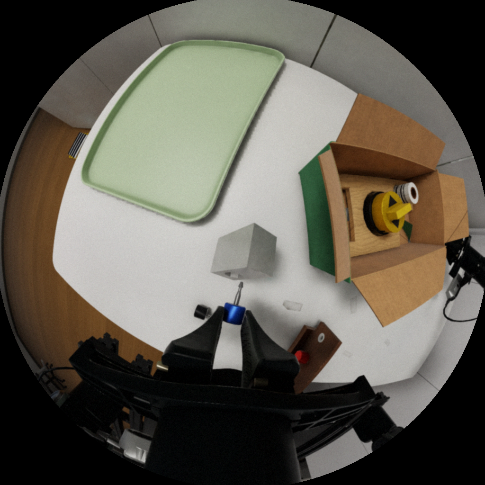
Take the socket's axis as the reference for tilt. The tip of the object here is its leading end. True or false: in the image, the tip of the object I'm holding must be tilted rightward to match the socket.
False
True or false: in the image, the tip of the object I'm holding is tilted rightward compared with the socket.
True
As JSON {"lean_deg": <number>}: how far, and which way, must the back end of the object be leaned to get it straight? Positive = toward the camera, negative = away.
{"lean_deg": 6}
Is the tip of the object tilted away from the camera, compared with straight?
No
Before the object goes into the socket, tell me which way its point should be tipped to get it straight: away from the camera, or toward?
Away
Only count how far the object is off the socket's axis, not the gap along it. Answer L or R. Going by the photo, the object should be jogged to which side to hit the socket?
L
